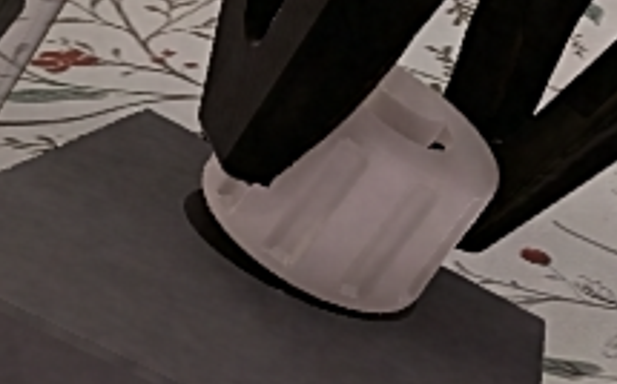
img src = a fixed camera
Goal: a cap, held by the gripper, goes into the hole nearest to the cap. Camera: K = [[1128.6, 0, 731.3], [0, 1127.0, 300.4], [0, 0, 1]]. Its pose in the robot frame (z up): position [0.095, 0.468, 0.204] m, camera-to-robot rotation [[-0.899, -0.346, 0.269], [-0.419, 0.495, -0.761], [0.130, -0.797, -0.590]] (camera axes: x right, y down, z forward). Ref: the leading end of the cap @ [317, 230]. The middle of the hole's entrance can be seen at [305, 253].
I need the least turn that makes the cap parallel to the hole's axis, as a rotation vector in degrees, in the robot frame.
[4, 8, 6]

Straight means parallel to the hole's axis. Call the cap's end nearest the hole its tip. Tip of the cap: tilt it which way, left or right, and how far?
5.9° to the right

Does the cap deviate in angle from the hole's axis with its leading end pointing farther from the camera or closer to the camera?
Farther

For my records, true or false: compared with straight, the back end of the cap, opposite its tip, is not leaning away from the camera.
True

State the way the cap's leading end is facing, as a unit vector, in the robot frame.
[0.41, 0.39, -0.83]
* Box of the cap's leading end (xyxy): [202, 151, 420, 312]
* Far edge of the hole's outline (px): [324, 219]
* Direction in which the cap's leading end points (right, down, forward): [-0.64, 0.71, 0.30]
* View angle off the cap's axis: 62.6°
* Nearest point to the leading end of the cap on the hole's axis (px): [318, 230]
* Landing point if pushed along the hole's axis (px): [305, 252]
